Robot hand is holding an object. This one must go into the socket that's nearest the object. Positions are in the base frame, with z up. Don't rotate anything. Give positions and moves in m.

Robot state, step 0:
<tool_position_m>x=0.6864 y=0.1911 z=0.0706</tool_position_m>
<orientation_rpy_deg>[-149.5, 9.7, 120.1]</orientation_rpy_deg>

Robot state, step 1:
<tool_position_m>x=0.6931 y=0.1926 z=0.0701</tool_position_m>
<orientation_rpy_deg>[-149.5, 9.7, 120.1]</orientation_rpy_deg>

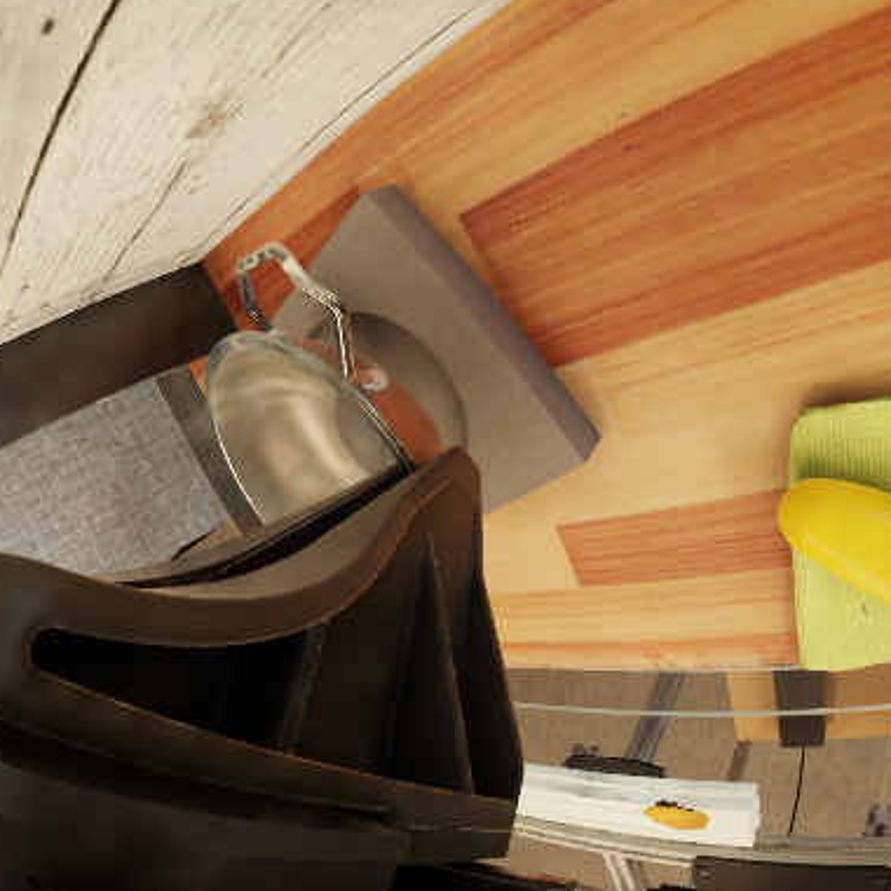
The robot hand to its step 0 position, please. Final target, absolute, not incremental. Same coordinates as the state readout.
x=0.6864 y=0.1911 z=0.0706
